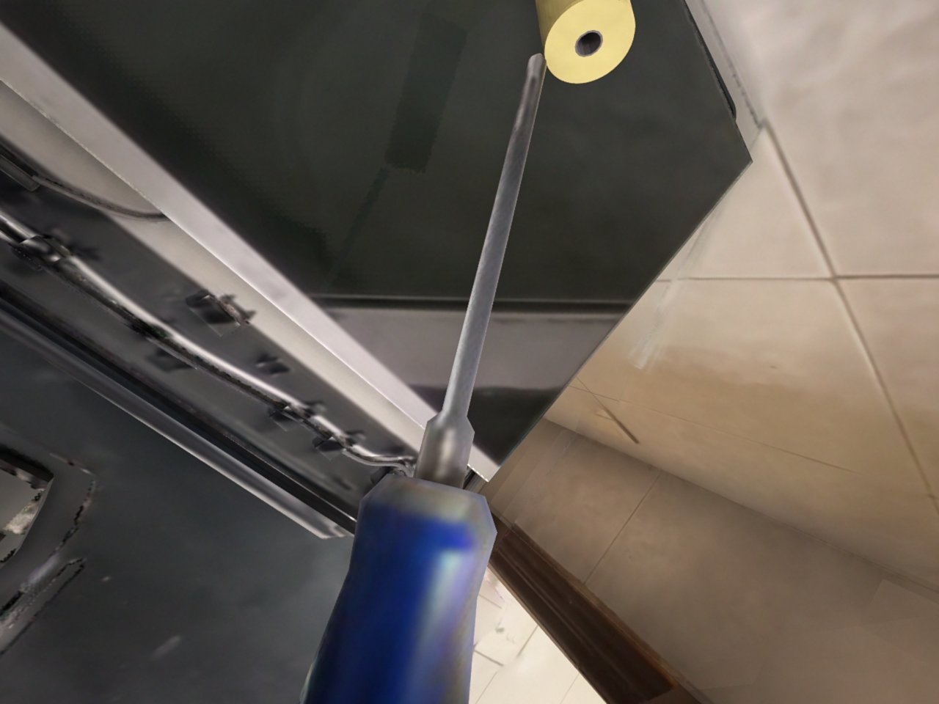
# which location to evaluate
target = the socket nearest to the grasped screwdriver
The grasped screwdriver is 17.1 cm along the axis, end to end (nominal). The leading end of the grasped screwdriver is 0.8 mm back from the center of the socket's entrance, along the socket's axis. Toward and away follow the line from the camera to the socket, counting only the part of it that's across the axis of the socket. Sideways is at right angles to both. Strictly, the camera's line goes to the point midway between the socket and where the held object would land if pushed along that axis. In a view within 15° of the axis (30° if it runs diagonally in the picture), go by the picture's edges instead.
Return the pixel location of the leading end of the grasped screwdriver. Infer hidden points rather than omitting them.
(539, 53)
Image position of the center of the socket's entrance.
(588, 43)
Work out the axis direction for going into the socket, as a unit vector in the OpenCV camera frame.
[-0.06, -0.94, 0.34]
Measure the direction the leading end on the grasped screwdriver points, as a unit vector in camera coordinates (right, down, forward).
[0.20, -0.92, 0.34]
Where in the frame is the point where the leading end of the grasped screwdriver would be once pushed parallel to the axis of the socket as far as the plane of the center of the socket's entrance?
(539, 50)
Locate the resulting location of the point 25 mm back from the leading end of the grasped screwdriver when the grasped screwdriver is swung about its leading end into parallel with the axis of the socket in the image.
(554, 151)
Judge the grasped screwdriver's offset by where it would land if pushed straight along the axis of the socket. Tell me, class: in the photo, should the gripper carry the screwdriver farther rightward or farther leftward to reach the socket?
It should carry it farther rightward.
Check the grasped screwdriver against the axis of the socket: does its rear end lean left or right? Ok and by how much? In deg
14° left
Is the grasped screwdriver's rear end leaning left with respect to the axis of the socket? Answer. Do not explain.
Yes
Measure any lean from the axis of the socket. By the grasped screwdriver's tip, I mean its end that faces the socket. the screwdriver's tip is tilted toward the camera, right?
no
